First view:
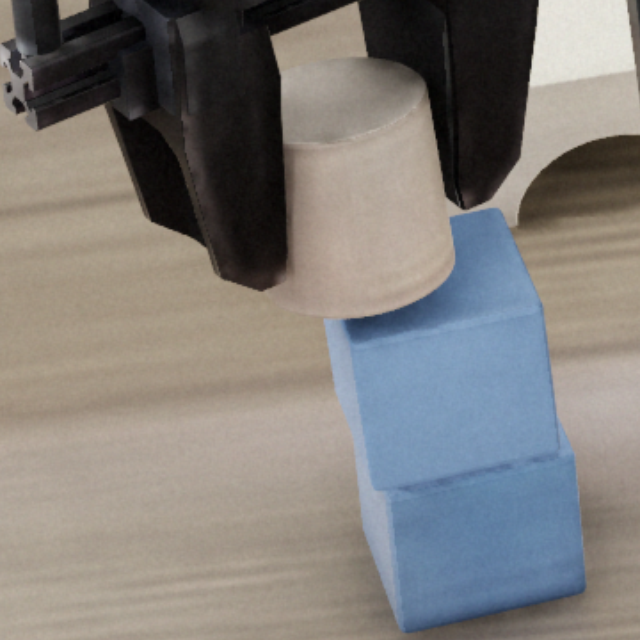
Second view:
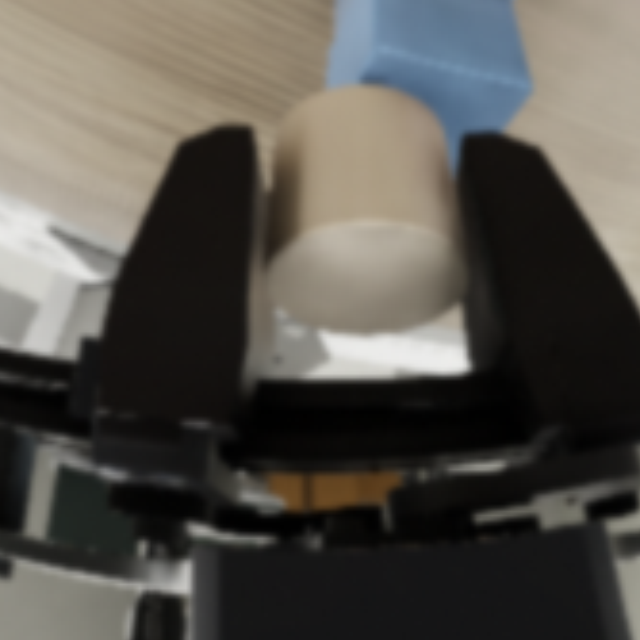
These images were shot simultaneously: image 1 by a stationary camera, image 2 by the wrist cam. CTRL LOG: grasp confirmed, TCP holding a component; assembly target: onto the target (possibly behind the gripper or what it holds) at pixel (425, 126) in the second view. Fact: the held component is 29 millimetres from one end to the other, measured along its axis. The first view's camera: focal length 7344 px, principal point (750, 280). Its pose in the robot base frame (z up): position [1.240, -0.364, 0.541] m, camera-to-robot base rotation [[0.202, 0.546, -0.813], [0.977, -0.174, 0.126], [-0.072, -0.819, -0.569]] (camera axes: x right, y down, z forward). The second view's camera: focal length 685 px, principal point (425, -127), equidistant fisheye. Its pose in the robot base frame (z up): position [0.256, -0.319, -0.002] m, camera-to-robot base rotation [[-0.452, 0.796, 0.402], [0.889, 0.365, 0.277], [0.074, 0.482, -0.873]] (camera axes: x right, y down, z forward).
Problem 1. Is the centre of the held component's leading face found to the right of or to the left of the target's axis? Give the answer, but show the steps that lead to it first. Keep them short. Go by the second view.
Leading end at (360, 147), target at (425, 126)
Gap along the axis ≈ 4.6 mm
Pushed straight on, it lands at (360, 126)
Its miss has a component of 64.9 px to the left
Scale that way ≈ 5.76 px/mm
Offset = 64.9 / 5.76 = 11.3 mm
So: left
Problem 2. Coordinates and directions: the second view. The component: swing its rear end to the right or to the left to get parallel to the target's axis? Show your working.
Leading end at (360, 147)
20 mm back along its center line: (364, 238)
If it were straight, that would be at (361, 247)
The difference has a component of 4.5 px to the right
At about 6.77 px/mm, that's 4.5 / 6.77 = 0.7 mm
Its rear end leans asin(0.7 / 20) = 2° that way, so its leading end points to the left
So: left
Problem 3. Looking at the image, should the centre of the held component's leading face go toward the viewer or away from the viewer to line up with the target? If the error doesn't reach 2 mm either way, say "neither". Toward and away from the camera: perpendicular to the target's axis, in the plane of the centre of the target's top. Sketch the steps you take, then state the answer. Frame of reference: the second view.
The second view: leading end at (360, 147), target at (425, 126)
The first view: leading end at (360, 275), target at (426, 272)
Let g be the gap along the axis, d the offset away from the second view's camera, and s the offset to the right in the second view
s ≈ -11.3 mm
In the second view it looks 2.7 mm out along the axis: 0.77 g + 0.64 d + 0.04 s = 2.7
In the first view it looks 0.7 mm out along the axis: 0.83 g - 0.47 d + 0.31 s = 0.7
Solving: g = 4.7 mm, d = -0.7 mm
So: neither
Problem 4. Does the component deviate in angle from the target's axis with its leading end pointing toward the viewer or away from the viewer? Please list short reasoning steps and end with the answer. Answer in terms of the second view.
Leading end at (360, 147)
20 mm back along its center line: (364, 238)
If it were straight, that would be at (361, 247)
The difference has a component of 8.8 px toward the viewer
At about 3.29 px/mm, that's 8.8 / 3.29 = 2.7 mm
Its rear end leans asin(2.7 / 20) = 8° that way, so its leading end points away from the viewer
So: away
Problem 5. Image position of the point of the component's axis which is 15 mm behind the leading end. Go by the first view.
(344, 185)
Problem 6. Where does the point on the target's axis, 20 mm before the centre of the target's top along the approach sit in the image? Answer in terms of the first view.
(413, 161)
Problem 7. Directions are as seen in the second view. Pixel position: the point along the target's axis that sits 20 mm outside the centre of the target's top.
(434, 221)
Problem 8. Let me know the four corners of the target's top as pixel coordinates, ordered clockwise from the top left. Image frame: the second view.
(375, 50), (538, 91), (464, 184), (318, 154)
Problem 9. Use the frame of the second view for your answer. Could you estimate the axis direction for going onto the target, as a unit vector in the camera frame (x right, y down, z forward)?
[-0.07, -0.48, 0.87]
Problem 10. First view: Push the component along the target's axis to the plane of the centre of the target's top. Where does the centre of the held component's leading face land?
(363, 300)
